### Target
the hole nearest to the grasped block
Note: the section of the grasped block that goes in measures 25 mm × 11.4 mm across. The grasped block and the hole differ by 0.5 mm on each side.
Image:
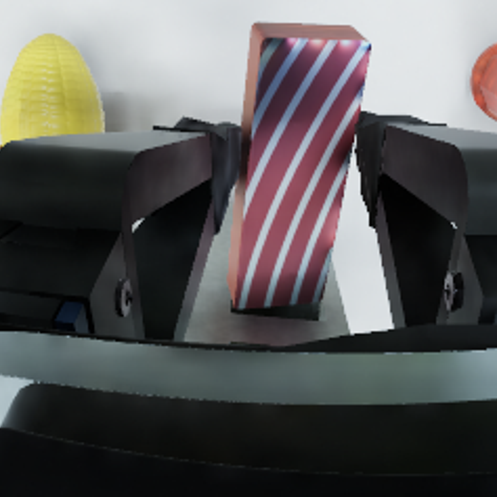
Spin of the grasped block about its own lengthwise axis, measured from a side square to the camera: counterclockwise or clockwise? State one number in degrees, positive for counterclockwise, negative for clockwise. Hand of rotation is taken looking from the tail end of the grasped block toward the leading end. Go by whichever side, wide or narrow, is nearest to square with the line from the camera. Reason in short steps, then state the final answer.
Across its leading end, its midline runs from (229, 296) to (316, 289)
Square to the camera, that would run from (229, 286) to (318, 299)
So it's rolled about 19° counterclockwise
Final answer: 19
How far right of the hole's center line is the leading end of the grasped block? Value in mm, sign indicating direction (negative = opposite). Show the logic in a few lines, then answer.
Leading end at (274, 293), hole at (278, 305)
Gap along the axis ≈ 2.3 mm
Pushed straight in, it lands at (273, 300)
Its miss has a component of 6.0 px left
Scale that way ≈ 3.61 px/mm
Offset = 6.0 / 3.61 = 1.7 mm
Final answer: -1.7
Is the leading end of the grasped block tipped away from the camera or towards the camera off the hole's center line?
away
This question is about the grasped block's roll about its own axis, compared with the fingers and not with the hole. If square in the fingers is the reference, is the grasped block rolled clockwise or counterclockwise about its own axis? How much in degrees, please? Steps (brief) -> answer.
Across its leading end, its midline runs from (229, 296) to (316, 289)
Square in the fingers, that would run from (229, 287) to (318, 298)
So it's rolled about 17° counterclockwise
Final answer: counterclockwise, 17 degrees
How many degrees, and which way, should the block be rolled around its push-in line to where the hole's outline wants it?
14° clockwise.
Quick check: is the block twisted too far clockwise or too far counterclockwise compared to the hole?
counterclockwise
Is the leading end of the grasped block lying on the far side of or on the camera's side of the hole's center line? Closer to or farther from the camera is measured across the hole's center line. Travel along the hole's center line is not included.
far side
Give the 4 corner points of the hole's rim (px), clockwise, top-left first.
(232, 290), (322, 298), (327, 321), (230, 313)
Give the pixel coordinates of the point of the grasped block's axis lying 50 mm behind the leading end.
(297, 135)
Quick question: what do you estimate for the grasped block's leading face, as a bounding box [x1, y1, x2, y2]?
[226, 276, 322, 310]
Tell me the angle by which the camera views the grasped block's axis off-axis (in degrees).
48 degrees
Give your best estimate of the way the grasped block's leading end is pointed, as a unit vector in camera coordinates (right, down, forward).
[-0.12, 0.90, 0.42]
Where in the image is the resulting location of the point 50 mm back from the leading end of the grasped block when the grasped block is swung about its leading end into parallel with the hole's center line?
(298, 120)
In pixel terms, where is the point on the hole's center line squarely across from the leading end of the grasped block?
(279, 298)
